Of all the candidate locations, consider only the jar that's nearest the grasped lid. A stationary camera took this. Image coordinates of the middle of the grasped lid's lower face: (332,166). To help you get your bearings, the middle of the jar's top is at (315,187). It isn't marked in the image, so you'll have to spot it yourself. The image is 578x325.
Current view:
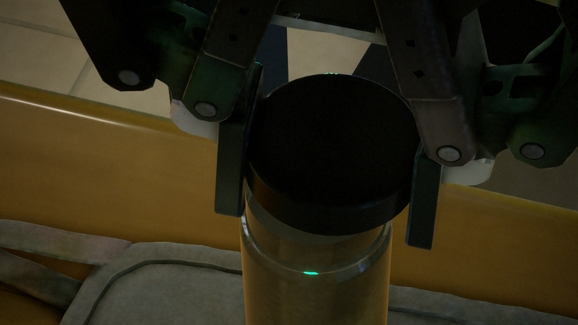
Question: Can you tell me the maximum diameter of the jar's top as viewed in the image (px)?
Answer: 142 px
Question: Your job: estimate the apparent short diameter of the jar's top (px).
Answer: 111 px
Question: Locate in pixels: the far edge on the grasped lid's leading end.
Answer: (332,100)
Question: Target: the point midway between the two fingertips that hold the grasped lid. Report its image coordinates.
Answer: (330,204)
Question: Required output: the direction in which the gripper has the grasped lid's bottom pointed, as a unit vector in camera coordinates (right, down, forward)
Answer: [-0.01, 0.63, 0.78]
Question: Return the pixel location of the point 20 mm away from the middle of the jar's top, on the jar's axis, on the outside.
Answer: (315,135)
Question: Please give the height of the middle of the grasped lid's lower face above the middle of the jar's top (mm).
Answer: 7.9 mm
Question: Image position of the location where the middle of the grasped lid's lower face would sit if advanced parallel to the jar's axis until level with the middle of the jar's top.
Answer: (332,185)
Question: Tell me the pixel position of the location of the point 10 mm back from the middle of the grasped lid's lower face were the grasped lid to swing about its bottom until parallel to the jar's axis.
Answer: (332,140)
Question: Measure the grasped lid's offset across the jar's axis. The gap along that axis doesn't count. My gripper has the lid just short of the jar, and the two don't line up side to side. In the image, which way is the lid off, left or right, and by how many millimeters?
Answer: Right, 4.0 mm
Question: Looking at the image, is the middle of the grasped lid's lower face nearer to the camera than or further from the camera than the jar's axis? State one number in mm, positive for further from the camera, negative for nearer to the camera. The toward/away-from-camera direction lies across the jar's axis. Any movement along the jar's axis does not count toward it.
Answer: 0.5
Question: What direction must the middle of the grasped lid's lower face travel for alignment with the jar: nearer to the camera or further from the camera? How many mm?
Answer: Nearer, 0.5 mm
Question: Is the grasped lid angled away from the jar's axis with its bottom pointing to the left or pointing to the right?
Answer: Left
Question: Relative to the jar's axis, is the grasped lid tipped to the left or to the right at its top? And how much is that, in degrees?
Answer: Right, 1.7 degrees
